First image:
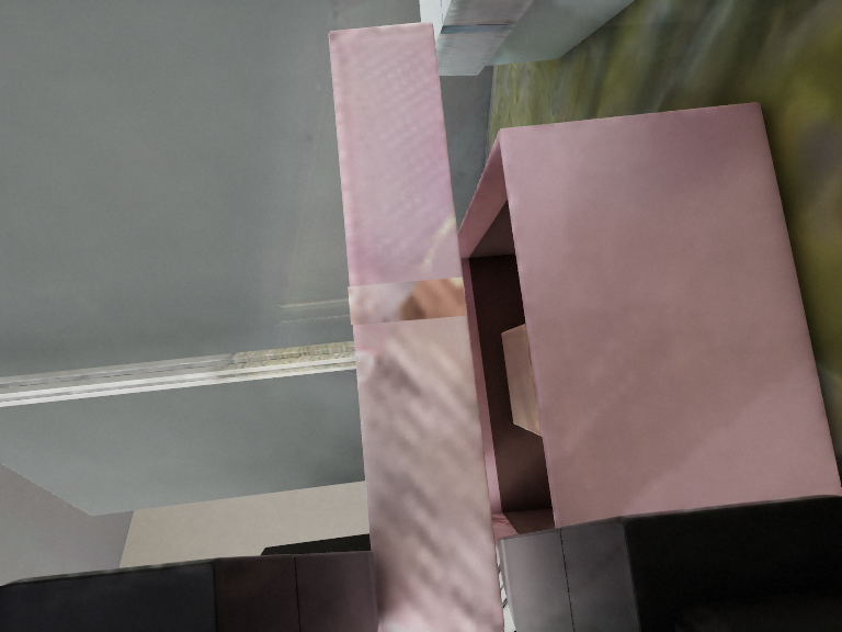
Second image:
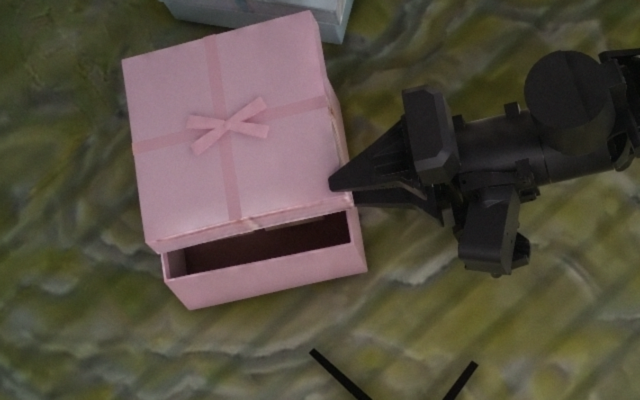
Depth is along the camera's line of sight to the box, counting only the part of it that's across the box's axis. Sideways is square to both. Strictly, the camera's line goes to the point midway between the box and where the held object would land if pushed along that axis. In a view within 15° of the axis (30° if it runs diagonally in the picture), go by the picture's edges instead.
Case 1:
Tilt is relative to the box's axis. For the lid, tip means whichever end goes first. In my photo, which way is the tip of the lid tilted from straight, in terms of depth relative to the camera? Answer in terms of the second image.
Toward the camera
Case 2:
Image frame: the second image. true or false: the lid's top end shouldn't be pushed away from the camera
true
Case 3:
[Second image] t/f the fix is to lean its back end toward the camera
true
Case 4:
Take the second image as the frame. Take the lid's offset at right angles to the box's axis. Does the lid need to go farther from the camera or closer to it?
Closer to the camera, by 22.1 mm.
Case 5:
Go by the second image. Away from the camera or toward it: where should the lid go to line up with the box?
Toward it
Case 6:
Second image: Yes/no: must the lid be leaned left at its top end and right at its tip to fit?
no
